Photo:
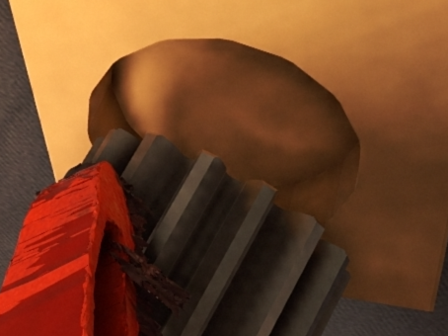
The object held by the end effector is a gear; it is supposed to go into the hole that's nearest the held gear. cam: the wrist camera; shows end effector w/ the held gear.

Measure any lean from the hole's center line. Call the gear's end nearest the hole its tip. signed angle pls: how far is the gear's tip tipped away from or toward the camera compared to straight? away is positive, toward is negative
-24°

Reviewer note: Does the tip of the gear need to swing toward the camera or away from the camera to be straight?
The tip needs to swing 24° away from the camera.

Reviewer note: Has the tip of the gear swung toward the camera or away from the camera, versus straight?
The tip has swung 24° toward the camera.

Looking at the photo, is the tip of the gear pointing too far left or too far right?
It's pointing too far right.

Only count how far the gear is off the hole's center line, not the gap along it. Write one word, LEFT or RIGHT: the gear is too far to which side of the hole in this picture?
RIGHT
